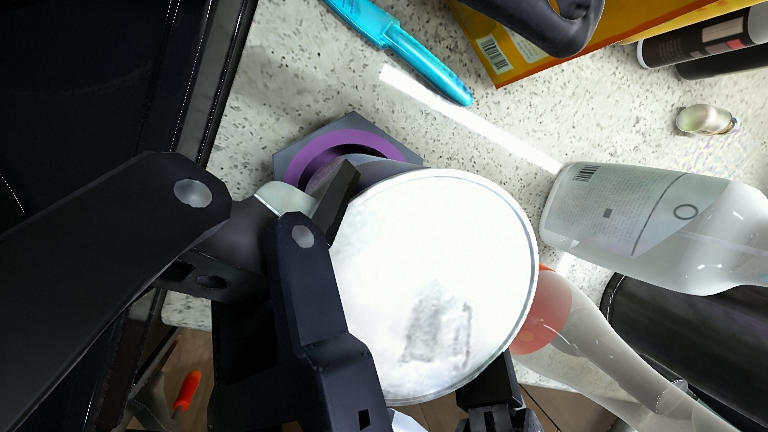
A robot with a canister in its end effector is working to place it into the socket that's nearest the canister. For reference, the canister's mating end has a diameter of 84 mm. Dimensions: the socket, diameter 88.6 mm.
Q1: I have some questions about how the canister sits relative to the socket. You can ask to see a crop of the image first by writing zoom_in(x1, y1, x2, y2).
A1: zoom_in(220, 70, 520, 370)
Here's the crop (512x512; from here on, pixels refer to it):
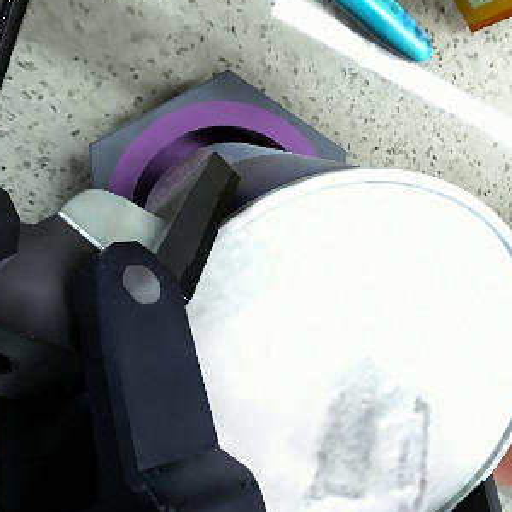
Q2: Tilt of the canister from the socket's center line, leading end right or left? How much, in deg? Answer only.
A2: left, 1 degree
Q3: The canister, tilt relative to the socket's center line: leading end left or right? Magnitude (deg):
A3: left, 1 degree
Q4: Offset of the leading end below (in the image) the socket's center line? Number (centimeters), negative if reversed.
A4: 0.5
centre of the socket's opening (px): (226, 221)
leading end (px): (233, 234)
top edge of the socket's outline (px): (223, 125)
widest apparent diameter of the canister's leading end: 179 px
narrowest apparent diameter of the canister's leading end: 172 px
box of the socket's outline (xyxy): [129, 125, 314, 309]
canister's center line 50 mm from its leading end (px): (256, 263)
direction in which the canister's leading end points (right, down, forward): [-0.26, -0.25, 0.93]
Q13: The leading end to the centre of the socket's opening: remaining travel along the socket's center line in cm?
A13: Hard to tell from nearly end-on: roughly 0 to 1.8 cm. A side view would settle it.
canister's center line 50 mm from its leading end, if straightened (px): (255, 264)
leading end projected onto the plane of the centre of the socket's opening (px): (231, 231)
